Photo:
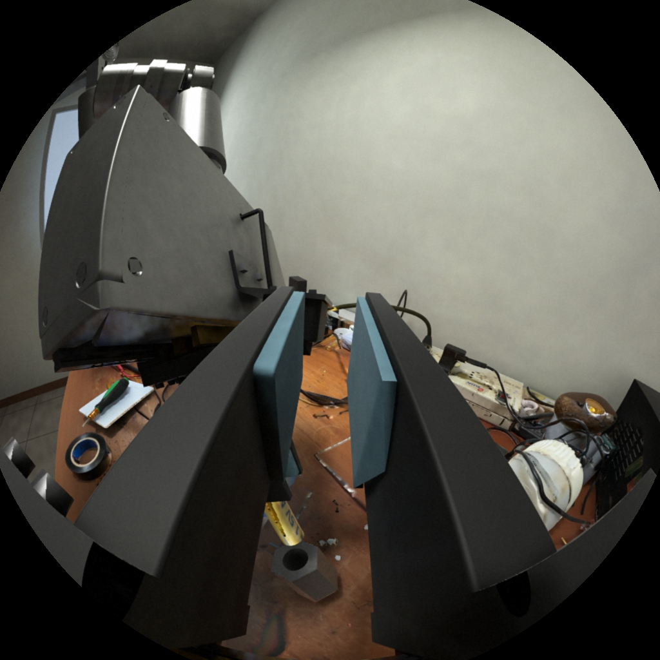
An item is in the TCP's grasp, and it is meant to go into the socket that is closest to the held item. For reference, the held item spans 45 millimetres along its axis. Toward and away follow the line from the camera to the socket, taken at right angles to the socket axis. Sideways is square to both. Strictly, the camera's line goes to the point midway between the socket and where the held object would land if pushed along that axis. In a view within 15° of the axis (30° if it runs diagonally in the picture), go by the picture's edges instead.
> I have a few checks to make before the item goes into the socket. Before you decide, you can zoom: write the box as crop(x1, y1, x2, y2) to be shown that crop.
crop(240, 490, 370, 620)
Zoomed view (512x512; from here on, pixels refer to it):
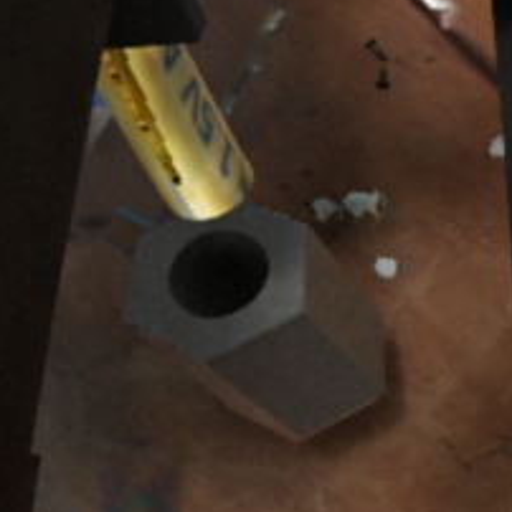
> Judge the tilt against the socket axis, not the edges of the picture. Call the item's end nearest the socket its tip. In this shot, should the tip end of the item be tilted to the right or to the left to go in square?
It should be tilted to the right.
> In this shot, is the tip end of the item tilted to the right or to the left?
It's tilted to the left.
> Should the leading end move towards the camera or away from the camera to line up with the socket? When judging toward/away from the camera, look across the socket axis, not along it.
away
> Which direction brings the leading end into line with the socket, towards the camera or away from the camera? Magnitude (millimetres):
away, 6.7 mm
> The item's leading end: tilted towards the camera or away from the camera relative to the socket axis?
towards
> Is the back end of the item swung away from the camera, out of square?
Yes
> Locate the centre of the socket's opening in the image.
(215, 273)
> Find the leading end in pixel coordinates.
(208, 189)
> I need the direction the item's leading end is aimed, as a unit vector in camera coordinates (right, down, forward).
[0.31, 0.95, -0.03]
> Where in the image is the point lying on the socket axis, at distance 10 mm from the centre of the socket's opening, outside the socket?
(190, 247)
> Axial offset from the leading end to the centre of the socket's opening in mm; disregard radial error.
28.2 mm
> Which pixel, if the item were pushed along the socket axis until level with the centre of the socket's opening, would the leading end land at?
(276, 269)
